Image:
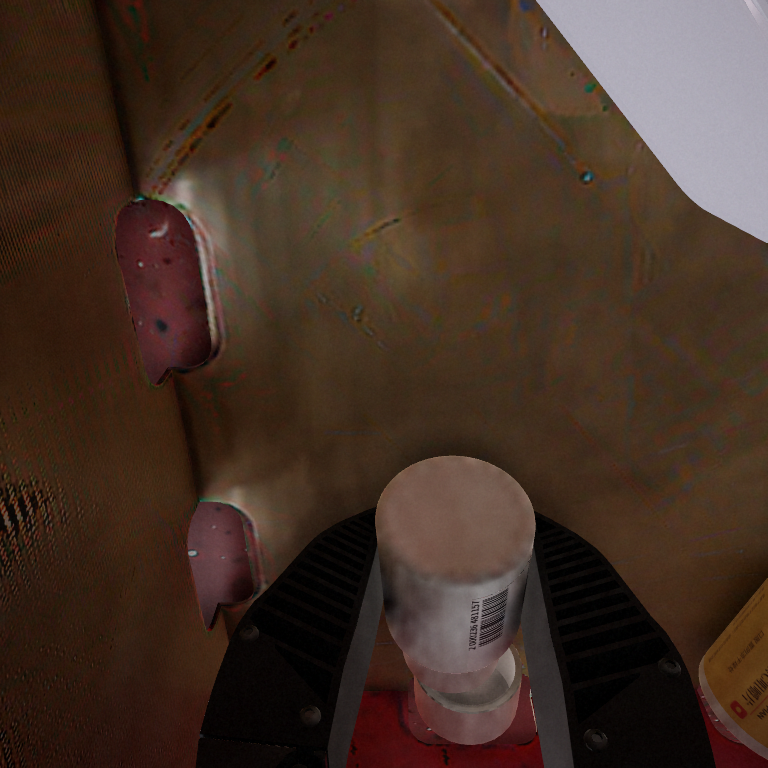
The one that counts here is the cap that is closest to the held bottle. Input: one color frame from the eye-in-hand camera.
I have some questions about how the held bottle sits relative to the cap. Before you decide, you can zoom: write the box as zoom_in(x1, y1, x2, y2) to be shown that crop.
zoom_in(240, 308, 700, 768)
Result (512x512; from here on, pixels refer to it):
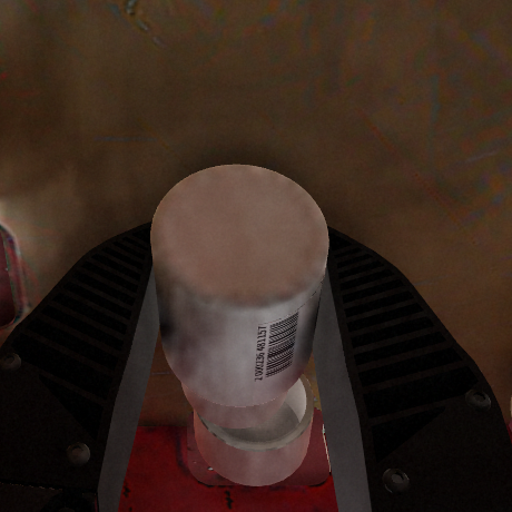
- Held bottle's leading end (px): (234, 373)
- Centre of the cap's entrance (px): (253, 394)
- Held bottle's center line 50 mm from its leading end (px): (238, 249)
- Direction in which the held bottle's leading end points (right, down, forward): [0.05, 0.75, 0.66]
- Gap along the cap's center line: 11 mm
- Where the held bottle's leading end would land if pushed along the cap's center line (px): (233, 402)
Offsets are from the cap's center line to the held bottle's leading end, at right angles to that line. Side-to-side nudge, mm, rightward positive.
5 mm
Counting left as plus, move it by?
-5 mm
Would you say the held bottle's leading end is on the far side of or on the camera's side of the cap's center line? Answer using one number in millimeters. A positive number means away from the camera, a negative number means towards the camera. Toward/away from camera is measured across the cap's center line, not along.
-3
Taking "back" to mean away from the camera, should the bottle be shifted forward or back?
back
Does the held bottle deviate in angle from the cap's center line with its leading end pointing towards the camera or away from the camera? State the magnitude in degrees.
Away, 12°
